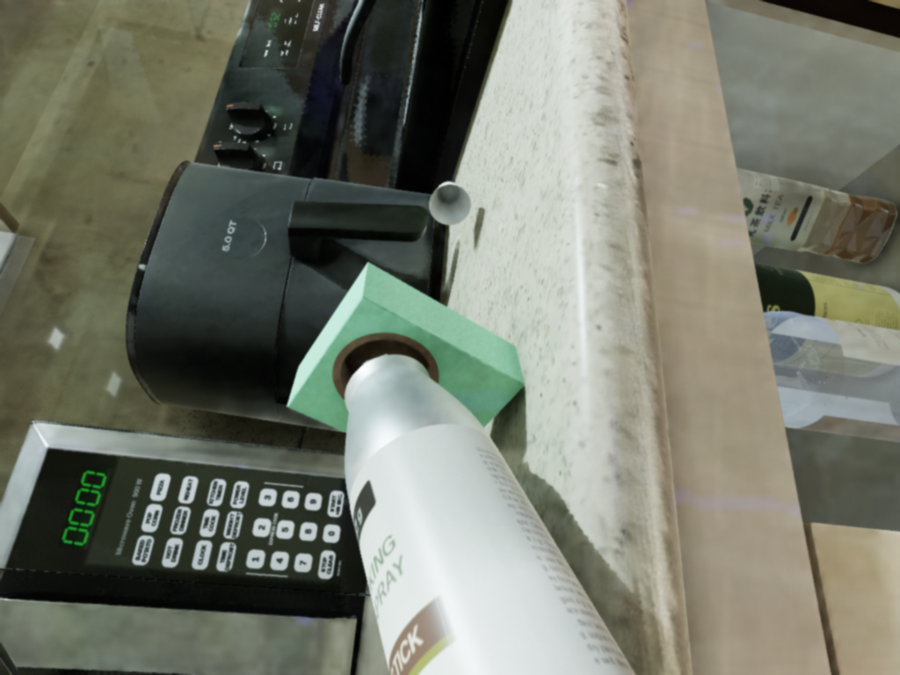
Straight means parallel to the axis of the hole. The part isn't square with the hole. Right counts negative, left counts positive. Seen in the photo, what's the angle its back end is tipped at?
-16°
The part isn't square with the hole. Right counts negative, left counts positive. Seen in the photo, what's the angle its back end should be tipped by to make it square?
16°
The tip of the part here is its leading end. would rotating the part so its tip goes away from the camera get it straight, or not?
no
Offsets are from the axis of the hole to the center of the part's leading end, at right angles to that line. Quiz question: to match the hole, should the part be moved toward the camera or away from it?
Away from it
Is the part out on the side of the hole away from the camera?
No
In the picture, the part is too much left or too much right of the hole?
Too much left
